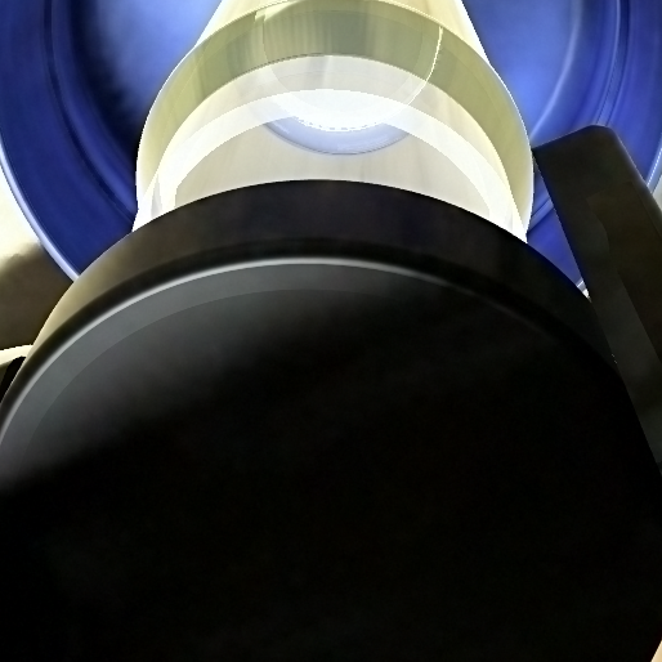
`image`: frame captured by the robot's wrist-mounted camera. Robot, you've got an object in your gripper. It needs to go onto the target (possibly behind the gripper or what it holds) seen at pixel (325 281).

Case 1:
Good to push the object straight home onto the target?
No. Move the object 1 mm to the left and 4 mm nearer to the camera. Then slide it straight on.
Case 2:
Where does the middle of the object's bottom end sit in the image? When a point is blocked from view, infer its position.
[324, 467]
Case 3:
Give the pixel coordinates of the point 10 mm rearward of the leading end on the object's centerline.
[317, 554]
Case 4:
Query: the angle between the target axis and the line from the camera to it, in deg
27°
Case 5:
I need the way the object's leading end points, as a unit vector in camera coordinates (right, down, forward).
[0.09, -0.36, 0.93]
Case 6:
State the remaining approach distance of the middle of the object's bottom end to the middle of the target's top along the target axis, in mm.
25 mm
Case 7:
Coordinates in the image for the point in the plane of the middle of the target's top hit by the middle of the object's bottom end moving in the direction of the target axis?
[331, 317]
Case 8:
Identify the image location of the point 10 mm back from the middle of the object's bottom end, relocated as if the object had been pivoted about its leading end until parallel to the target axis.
[319, 554]
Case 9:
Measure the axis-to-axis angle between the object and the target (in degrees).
1°
